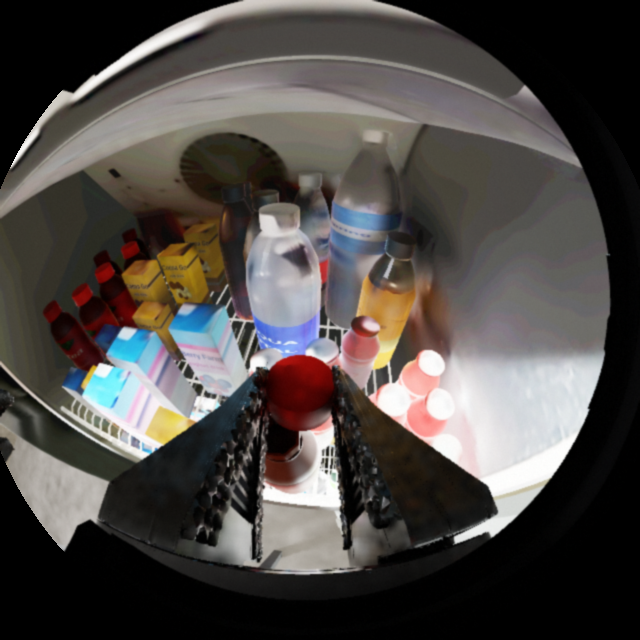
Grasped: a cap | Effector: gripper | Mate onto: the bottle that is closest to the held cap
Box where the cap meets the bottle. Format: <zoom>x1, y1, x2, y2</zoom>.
<zoom>230, 350, 380, 500</zoom>
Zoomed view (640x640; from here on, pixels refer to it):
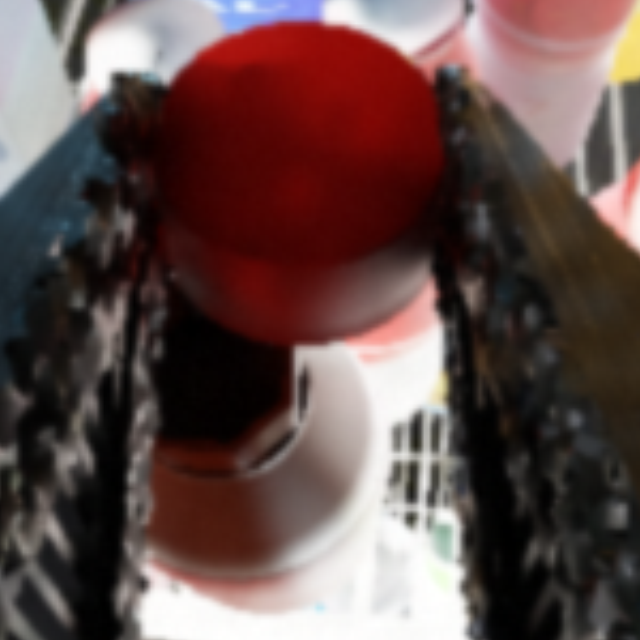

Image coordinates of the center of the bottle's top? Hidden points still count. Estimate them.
[202, 361]

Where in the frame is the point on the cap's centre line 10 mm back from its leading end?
[300, 163]

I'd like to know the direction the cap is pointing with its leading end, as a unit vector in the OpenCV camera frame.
[-0.04, 0.75, 0.66]

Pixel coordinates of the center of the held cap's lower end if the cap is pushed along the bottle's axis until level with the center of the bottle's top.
[308, 300]

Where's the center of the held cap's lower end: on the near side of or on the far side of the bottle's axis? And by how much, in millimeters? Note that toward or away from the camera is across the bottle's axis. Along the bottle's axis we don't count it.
6 mm to the far side

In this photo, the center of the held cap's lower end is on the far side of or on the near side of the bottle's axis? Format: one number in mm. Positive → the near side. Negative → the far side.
-6

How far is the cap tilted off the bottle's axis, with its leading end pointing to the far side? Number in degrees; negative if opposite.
-4

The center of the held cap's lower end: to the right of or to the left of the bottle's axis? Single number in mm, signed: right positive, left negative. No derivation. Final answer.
+15
